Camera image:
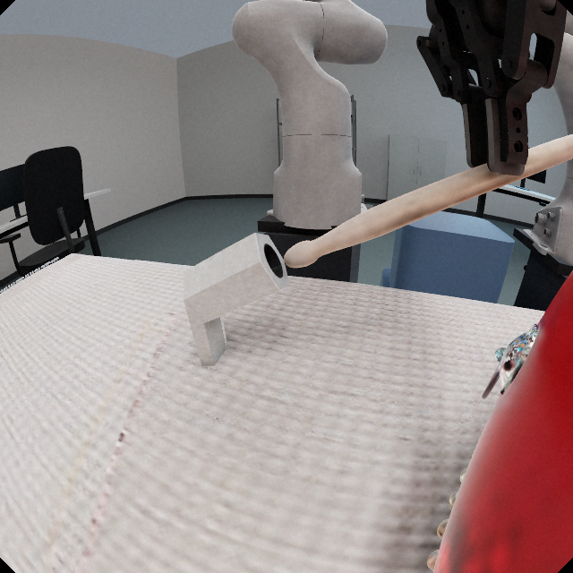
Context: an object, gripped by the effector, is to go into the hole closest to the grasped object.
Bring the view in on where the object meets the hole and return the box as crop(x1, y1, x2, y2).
crop(230, 200, 370, 340)
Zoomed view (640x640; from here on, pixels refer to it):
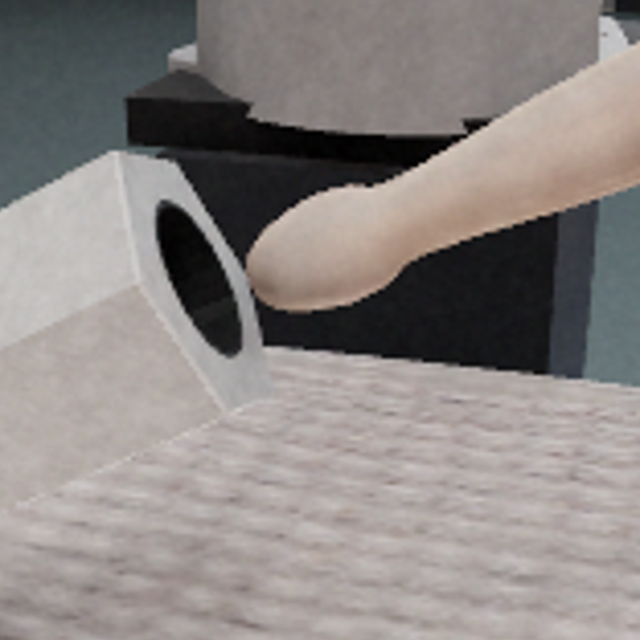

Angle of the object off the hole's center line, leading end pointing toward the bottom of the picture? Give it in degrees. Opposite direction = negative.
-1

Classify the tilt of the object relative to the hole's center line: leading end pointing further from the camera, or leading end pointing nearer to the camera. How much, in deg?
1° nearer

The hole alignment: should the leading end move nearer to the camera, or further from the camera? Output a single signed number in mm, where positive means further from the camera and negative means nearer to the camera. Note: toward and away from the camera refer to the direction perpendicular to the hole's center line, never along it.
-1

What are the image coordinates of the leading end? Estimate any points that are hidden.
[252, 283]

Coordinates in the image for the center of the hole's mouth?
[200, 277]

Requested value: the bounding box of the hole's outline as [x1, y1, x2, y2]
[157, 205, 240, 351]

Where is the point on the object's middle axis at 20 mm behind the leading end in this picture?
[409, 215]

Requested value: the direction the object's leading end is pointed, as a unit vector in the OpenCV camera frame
[-0.89, 0.37, 0.28]

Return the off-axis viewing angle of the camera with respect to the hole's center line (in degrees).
72

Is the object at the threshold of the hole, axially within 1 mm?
no

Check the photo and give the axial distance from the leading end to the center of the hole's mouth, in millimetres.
5

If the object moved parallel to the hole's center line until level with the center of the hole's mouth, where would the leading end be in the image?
[213, 301]

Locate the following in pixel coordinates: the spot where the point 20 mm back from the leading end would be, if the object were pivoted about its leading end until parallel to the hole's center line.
[408, 213]
